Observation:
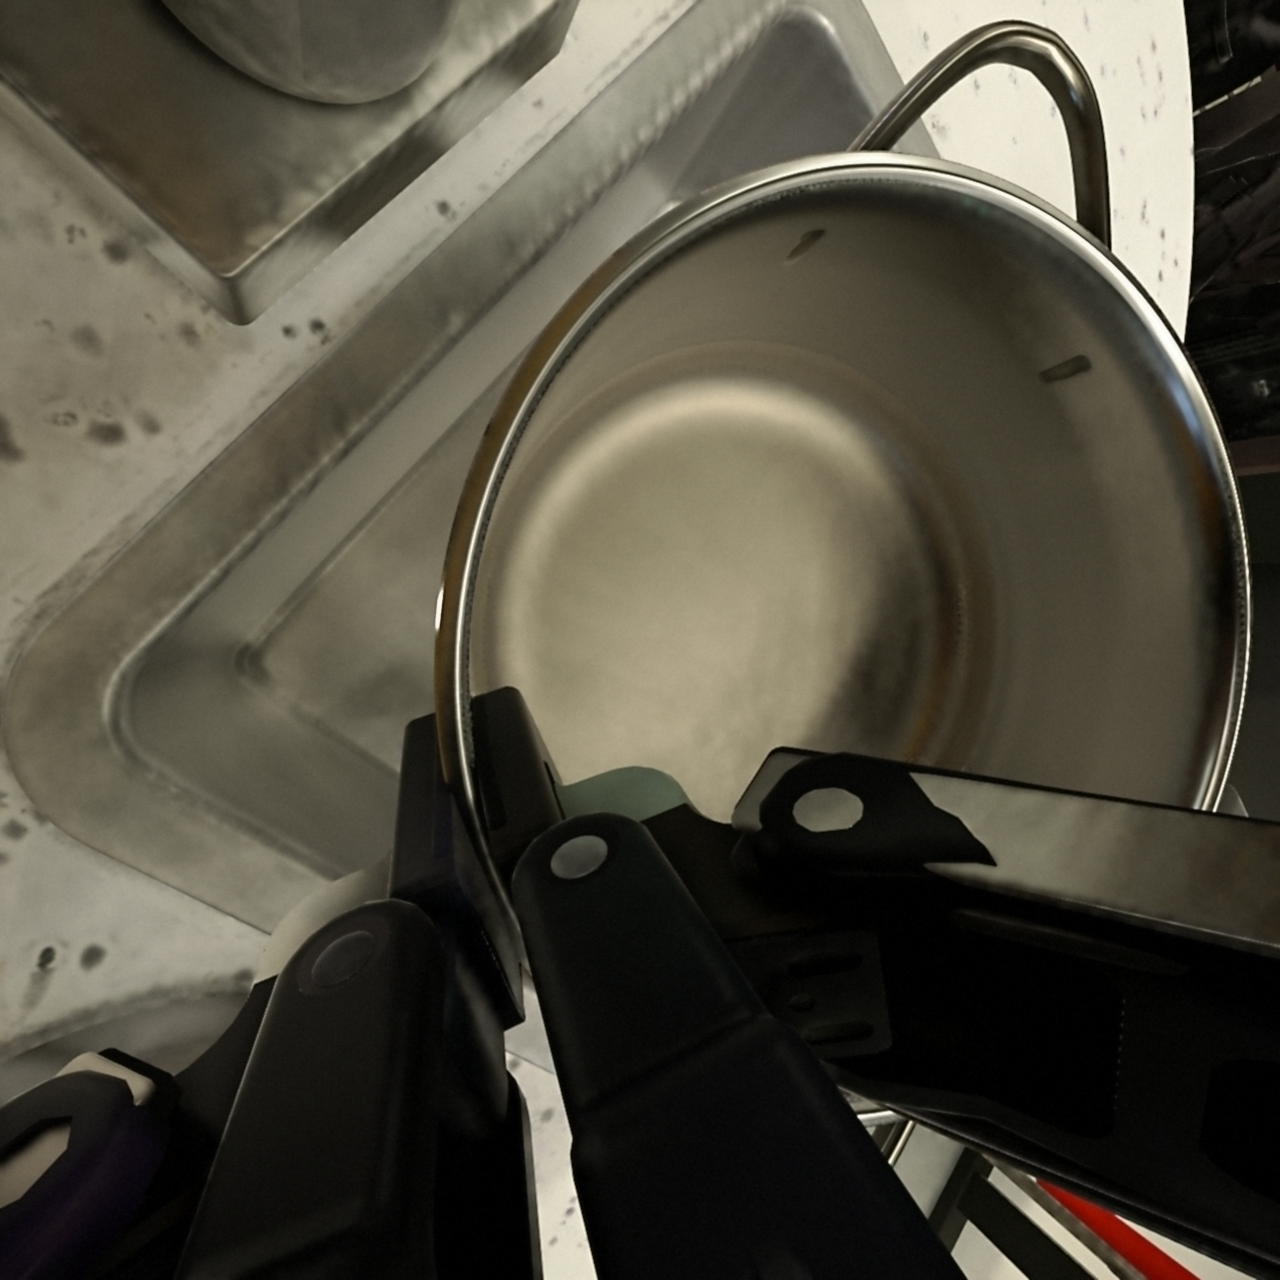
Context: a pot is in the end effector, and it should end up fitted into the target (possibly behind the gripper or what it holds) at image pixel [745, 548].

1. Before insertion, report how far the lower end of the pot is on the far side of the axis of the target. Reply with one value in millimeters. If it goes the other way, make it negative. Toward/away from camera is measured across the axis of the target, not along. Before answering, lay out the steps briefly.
Leading end at (734, 635), target at (745, 548)
Gap along the axis ≈ 14.1 mm
Pushed straight in, it lands at (701, 631)
Its miss has a component of 40.7 px towards the camera
Scale that way ≈ 3.32 px/mm
Offset = 40.7 / 3.32 = 12.3 mm
Final answer: -12.3

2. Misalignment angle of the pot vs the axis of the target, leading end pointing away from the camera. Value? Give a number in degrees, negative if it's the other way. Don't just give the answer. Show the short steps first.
Leading end at (734, 635)
50 mm back along its center line: (880, 656)
If it were straight, that would be at (920, 661)
The difference has a component of 36.8 px towards the camera
At about 4.56 px/mm, that's 36.8 / 4.56 = 8.1 mm
Its rear end leans asin(8.1 / 50) = 9° that way, so its leading end points away from the camera
Final answer: 9

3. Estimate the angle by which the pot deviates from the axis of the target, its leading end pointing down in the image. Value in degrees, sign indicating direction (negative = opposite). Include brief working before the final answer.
Leading end at (734, 635)
50 mm back along its center line: (880, 656)
If it were straight, that would be at (920, 661)
The difference has a component of 5.9 px up in the image
At about 6.44 px/mm, that's 5.9 / 6.44 = 0.9 mm
Its rear end leans asin(0.9 / 50) = 1° that way, so its leading end points down in the image
Final answer: 1

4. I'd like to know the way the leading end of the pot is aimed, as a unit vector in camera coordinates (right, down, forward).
[-0.30, -0.07, 0.95]
